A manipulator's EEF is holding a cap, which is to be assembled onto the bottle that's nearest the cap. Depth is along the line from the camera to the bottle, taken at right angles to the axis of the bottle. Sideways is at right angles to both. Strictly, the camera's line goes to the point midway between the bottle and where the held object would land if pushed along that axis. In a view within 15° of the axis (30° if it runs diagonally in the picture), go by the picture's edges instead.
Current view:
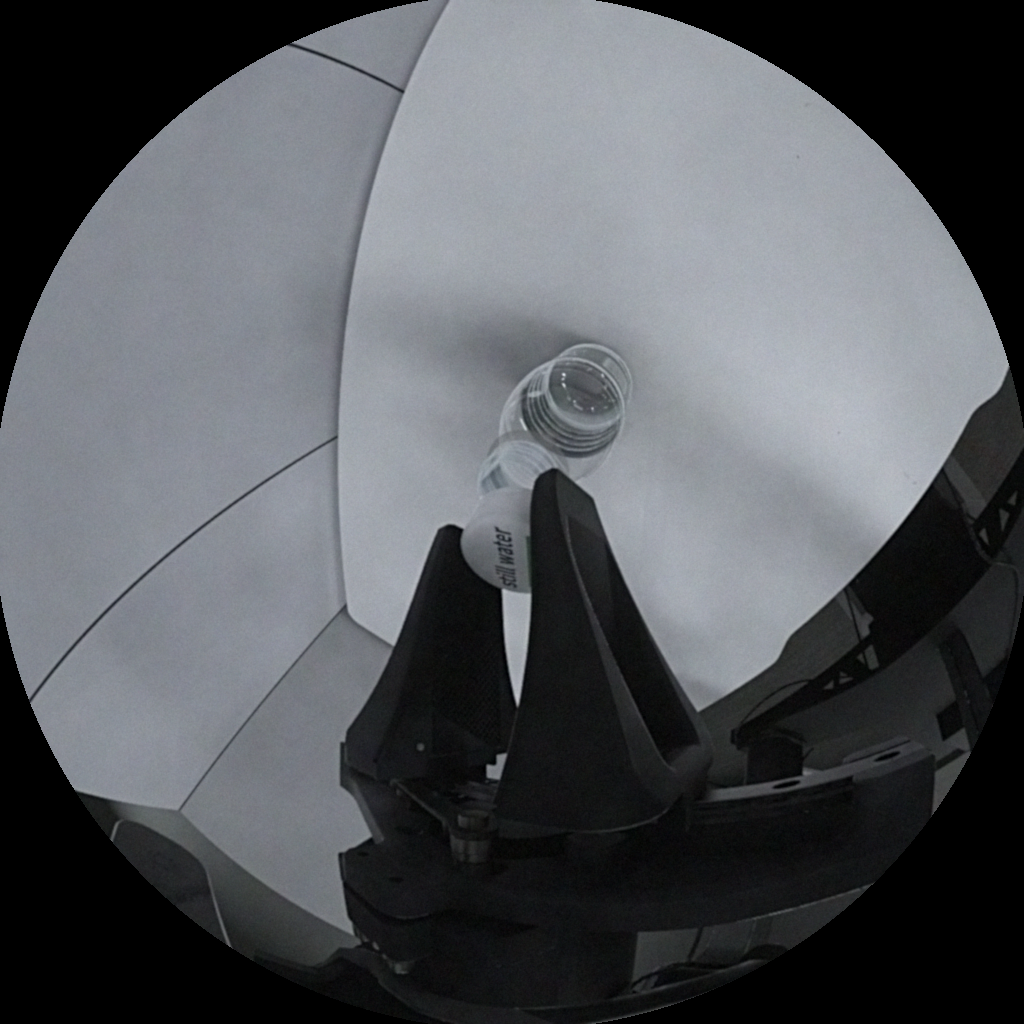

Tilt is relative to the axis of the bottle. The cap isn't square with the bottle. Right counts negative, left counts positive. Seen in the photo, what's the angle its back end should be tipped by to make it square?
7°
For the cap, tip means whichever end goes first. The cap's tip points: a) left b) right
a
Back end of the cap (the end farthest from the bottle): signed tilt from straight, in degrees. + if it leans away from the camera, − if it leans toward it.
4°
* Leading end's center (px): [523, 530]
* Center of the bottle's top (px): [509, 494]
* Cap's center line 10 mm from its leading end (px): [514, 554]
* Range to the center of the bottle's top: 11.8 cm
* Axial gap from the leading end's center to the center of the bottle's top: 1.4 cm
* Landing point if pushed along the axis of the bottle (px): [537, 505]
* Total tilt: 8°
